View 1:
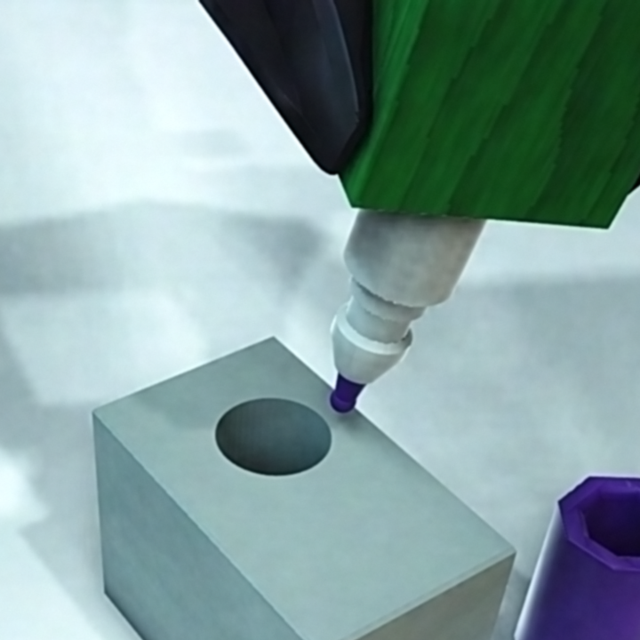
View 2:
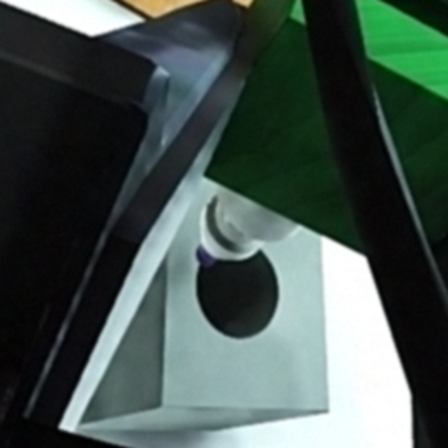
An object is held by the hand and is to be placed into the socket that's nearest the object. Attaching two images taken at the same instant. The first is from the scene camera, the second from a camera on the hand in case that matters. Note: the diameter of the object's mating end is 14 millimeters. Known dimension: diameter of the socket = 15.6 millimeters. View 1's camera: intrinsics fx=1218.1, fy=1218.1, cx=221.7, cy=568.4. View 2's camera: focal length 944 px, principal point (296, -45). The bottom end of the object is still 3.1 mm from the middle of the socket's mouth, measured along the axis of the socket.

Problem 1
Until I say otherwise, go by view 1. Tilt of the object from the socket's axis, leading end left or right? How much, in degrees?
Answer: Left, 12°
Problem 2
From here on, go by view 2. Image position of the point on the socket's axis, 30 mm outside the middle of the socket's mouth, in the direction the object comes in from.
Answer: (348, 247)
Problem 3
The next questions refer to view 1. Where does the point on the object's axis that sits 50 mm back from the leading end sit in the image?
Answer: (488, 60)
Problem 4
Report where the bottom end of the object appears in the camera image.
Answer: (339, 409)
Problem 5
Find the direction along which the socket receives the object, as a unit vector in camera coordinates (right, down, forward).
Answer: [-0.03, 0.67, 0.74]
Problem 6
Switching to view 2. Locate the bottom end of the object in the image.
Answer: (202, 258)
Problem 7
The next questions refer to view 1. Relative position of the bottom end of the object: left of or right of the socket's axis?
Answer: Right
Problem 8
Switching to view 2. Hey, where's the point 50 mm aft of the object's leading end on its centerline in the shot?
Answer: (349, 100)
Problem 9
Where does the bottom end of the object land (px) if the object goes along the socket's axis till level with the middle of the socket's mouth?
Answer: (193, 262)
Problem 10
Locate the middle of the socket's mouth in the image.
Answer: (238, 287)
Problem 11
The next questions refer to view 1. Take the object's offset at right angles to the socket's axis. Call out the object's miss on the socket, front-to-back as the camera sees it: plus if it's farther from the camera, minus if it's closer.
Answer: +3.1 mm
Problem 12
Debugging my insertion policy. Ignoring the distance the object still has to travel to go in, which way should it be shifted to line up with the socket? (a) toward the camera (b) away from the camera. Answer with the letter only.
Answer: a
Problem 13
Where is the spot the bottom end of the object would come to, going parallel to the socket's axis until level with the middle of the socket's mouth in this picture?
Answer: (337, 426)
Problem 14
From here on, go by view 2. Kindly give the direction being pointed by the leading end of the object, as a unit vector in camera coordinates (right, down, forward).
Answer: [-0.42, 0.60, 0.68]
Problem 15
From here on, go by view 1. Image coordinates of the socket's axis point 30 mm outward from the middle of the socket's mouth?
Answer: (288, 239)
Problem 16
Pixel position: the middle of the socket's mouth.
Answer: (273, 435)
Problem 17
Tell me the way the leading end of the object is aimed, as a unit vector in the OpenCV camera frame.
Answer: [-0.23, 0.61, 0.76]
